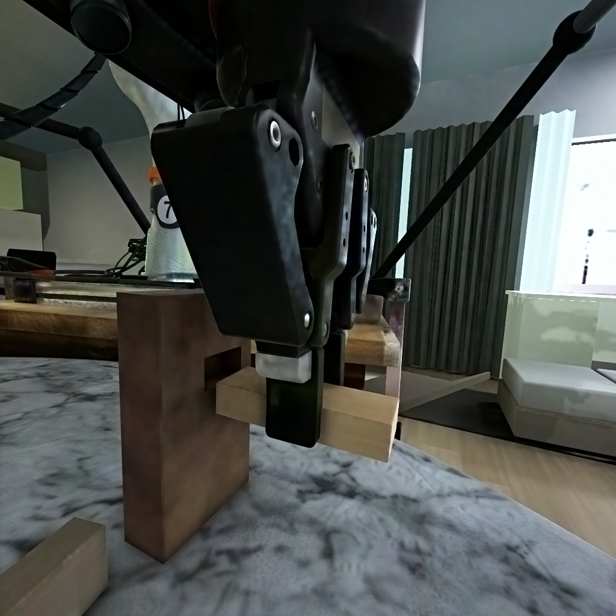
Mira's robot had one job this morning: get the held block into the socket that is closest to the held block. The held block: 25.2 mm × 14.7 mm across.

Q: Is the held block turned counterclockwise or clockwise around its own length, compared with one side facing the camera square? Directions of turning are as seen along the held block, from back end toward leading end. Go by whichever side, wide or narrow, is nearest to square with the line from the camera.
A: Counterclockwise
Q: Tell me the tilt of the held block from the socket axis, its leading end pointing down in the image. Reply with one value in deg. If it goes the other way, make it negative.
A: 0
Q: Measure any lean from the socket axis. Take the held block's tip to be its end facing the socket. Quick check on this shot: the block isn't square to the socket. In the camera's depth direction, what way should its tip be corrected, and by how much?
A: Away from the camera, 4°
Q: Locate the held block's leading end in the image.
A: [232, 388]
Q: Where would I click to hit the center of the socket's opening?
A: [224, 367]
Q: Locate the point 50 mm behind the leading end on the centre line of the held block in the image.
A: [332, 412]
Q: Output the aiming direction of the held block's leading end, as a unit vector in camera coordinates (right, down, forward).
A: [-0.92, -0.11, 0.37]
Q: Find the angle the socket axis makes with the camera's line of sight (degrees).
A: 52°
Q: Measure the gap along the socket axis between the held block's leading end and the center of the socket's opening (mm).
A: 5.5 mm
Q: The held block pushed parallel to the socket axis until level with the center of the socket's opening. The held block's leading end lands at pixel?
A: [223, 385]
